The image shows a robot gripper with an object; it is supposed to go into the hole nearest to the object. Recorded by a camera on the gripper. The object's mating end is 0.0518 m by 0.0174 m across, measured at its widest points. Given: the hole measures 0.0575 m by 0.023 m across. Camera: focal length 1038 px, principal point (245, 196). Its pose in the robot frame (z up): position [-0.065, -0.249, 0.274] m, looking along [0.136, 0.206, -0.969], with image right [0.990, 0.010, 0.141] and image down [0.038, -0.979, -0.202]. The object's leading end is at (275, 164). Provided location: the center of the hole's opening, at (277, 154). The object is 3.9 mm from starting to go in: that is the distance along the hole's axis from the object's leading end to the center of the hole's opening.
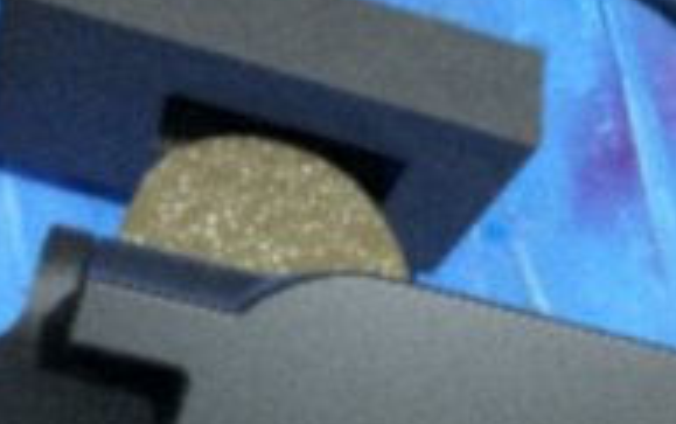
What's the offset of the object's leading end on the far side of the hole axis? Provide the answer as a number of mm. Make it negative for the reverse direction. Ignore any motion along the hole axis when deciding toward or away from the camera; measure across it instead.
-1.6
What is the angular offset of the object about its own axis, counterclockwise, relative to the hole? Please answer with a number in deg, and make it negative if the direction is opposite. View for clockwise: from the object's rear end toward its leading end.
0
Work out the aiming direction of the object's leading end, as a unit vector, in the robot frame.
[0.22, 0.89, -0.39]
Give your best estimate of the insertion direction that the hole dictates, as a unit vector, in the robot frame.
[0.22, 0.92, -0.33]
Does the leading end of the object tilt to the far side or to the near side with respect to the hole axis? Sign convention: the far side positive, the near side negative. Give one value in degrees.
4
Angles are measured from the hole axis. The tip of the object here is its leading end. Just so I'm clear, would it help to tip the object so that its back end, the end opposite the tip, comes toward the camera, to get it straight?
No
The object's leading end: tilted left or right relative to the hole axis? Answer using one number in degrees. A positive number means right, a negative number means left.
0
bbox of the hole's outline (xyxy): [151, 90, 411, 212]
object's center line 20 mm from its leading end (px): (260, 234)
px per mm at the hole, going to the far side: 2.5
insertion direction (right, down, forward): [0.18, -0.82, 0.54]
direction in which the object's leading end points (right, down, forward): [0.17, -0.78, 0.60]
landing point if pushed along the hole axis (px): (278, 150)
